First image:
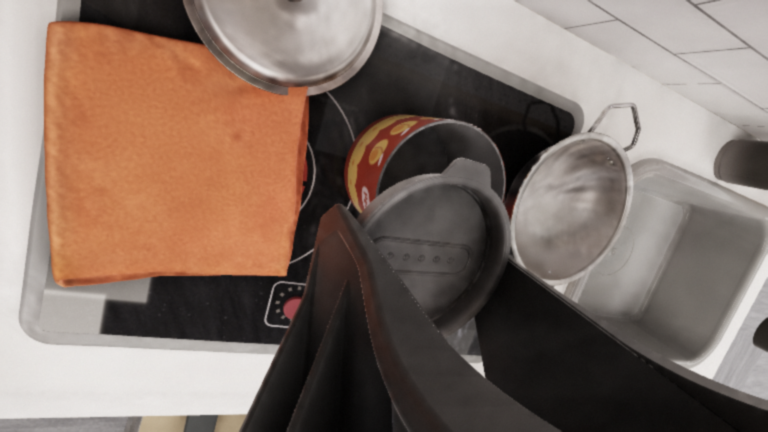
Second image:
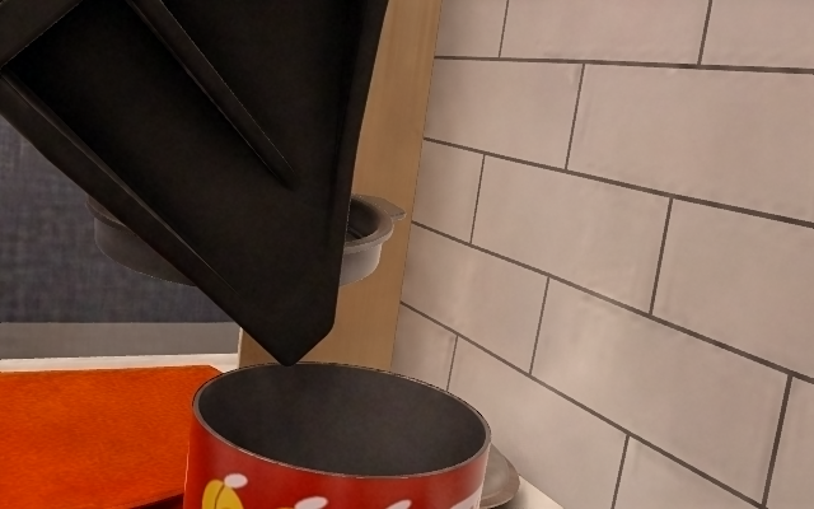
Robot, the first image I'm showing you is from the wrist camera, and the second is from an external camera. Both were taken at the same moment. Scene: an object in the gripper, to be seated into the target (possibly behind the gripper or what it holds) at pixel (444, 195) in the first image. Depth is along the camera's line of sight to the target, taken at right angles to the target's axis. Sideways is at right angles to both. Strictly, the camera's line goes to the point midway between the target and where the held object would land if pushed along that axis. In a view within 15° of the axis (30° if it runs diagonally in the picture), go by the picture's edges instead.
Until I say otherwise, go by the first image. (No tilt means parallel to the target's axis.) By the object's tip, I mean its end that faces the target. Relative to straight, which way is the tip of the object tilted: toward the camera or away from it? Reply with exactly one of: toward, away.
toward

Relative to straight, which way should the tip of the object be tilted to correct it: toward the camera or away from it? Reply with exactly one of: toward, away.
away

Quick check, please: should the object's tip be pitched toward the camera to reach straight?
No

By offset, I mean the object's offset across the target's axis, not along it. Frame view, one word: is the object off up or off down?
down

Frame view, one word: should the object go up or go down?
up

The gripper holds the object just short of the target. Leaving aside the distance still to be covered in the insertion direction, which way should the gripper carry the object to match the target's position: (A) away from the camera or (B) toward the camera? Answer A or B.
A

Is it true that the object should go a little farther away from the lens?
Yes

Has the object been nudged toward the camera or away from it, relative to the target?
Toward it
